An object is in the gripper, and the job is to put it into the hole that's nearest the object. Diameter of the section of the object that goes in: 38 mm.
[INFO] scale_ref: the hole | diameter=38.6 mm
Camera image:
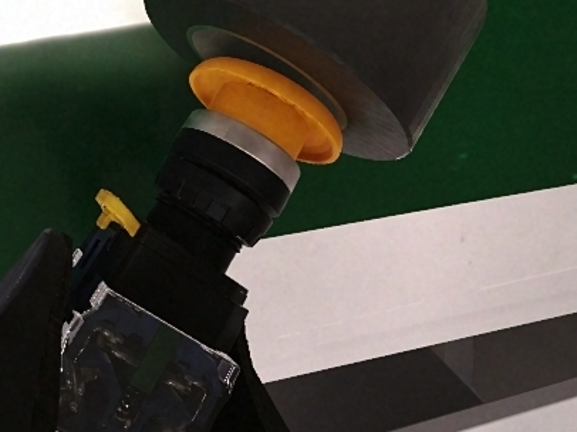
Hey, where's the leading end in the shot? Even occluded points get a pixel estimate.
x=269, y=99

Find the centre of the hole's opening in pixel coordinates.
x=261, y=80

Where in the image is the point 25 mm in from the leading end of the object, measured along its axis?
x=217, y=190

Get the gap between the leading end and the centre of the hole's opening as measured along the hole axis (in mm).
2 mm

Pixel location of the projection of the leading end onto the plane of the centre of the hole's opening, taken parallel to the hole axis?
x=274, y=91

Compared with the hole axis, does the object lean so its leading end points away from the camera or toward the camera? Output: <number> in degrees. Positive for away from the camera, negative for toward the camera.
8

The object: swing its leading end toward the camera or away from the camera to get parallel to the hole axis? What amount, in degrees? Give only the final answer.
toward, 8°

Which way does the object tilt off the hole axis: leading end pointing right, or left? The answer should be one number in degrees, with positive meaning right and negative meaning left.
-2

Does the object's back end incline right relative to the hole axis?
yes
